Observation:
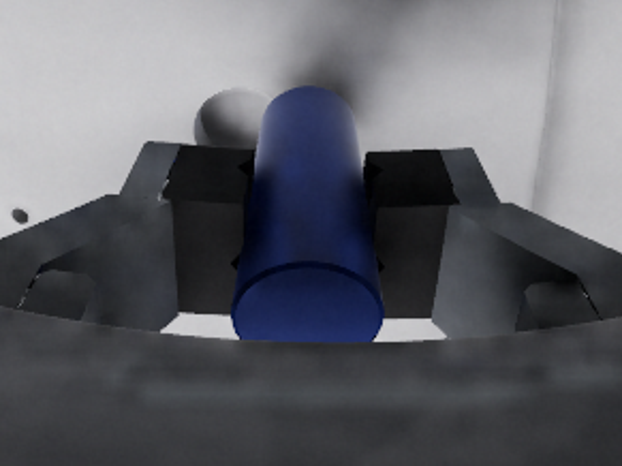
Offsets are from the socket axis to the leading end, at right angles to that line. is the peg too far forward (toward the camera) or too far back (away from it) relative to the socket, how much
too far forward, 4.8 mm
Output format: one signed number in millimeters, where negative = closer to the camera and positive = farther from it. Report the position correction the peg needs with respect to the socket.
4.8
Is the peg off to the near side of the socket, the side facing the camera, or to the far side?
near
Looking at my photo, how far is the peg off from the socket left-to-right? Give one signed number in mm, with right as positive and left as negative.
+11.3 mm
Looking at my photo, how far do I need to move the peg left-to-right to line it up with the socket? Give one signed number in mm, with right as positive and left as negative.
-11.3 mm
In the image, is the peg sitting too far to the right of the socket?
Yes
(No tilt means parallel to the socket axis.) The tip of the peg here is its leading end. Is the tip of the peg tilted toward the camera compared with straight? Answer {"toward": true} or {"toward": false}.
{"toward": true}
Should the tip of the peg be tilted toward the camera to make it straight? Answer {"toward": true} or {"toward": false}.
{"toward": false}
